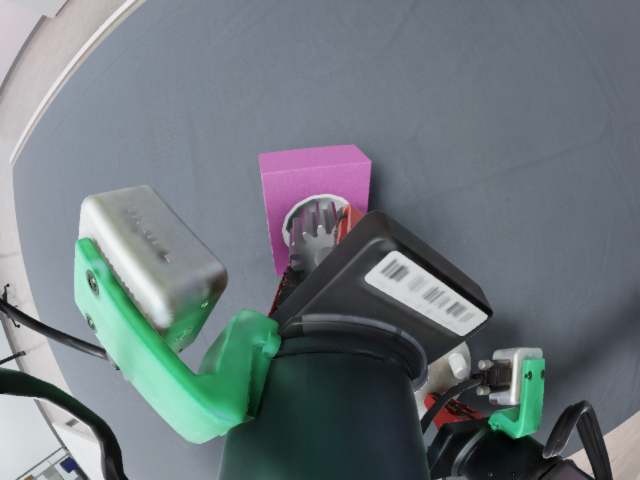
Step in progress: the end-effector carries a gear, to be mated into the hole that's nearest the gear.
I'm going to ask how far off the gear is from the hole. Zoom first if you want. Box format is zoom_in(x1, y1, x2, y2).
zoom_in(260, 140, 400, 280)
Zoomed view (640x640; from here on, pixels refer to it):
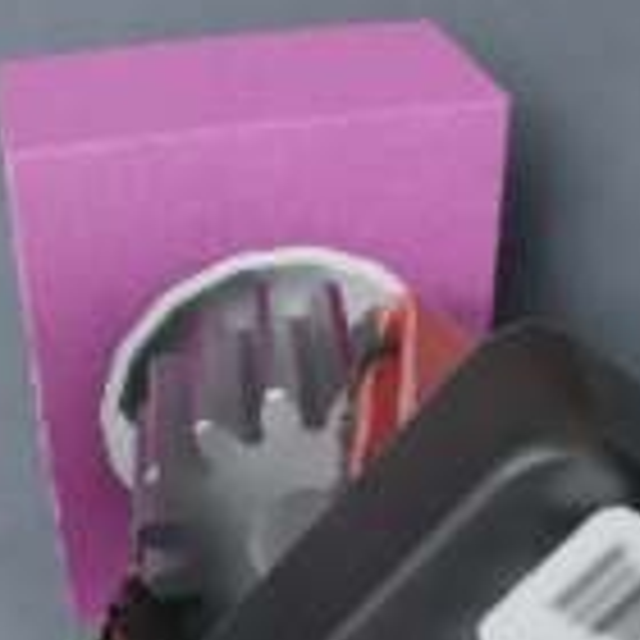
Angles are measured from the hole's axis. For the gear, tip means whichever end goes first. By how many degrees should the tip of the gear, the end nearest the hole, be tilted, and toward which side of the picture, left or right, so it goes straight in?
9° to the left
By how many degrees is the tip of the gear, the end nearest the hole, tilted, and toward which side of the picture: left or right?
9° to the right
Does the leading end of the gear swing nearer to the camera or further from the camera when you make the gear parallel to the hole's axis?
Nearer
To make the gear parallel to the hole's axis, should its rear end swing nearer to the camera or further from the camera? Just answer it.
Further
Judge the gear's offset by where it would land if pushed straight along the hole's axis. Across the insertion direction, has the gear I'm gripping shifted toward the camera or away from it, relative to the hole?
It has shifted toward the camera.
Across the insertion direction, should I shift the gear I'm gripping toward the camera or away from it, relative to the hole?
I should shift it away from the camera.
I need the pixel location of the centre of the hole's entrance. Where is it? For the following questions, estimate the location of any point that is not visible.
(276, 402)
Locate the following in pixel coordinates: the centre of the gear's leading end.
(296, 419)
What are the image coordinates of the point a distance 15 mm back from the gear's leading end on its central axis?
(306, 487)
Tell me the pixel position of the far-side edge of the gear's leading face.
(342, 534)
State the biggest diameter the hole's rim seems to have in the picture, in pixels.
317
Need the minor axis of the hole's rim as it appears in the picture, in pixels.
251
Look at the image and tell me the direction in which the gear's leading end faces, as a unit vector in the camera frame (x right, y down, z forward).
[-0.07, -0.58, 0.81]
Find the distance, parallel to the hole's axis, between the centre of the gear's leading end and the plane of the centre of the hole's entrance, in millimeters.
12.5 mm
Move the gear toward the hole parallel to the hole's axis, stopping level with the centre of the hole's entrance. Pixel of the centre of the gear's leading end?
(274, 367)
